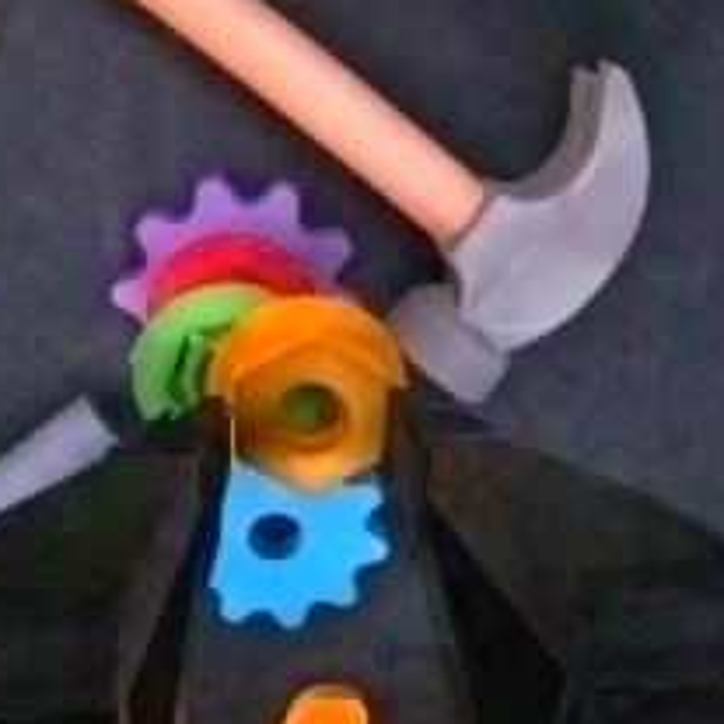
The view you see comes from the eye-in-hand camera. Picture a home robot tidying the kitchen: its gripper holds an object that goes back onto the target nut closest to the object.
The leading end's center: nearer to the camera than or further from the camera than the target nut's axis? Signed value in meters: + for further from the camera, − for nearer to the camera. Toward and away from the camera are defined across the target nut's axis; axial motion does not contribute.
0.001

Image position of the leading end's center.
(306, 391)

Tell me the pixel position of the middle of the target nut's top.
(231, 380)

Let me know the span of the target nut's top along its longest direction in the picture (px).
199 px

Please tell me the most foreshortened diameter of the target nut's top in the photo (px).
185 px

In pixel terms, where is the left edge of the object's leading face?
(205, 393)

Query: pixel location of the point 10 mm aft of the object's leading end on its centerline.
(309, 414)

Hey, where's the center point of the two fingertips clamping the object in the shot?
(308, 407)

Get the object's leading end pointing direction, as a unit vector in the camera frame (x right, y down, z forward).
[-0.03, -0.41, 0.91]

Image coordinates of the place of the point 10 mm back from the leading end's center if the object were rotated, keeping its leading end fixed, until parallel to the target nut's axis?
(309, 414)

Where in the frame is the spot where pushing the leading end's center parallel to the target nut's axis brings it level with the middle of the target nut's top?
(305, 384)
